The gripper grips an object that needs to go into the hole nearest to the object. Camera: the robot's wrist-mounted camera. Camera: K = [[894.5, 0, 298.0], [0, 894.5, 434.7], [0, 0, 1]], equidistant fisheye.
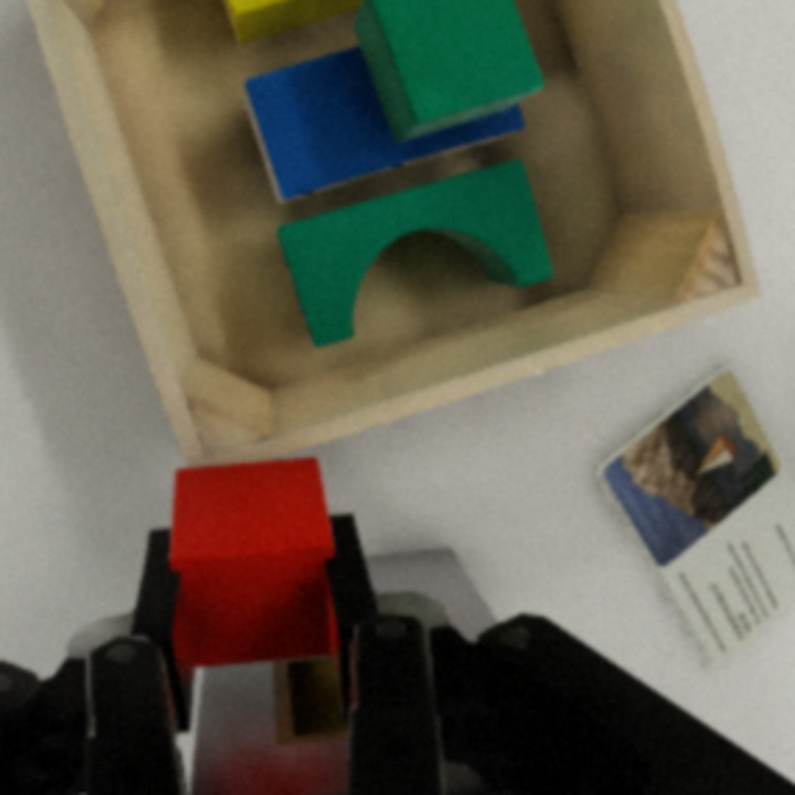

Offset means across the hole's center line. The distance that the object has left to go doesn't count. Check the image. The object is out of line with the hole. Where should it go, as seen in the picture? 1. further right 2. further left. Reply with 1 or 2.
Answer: 1

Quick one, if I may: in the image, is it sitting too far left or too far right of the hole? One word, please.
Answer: left

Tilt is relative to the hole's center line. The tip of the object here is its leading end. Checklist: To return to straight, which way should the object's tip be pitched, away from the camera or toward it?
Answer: The tip should be pitched 19° toward the camera.

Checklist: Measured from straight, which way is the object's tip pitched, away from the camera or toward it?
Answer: The tip is pitched 19° away from the camera.

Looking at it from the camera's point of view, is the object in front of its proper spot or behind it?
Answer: behind
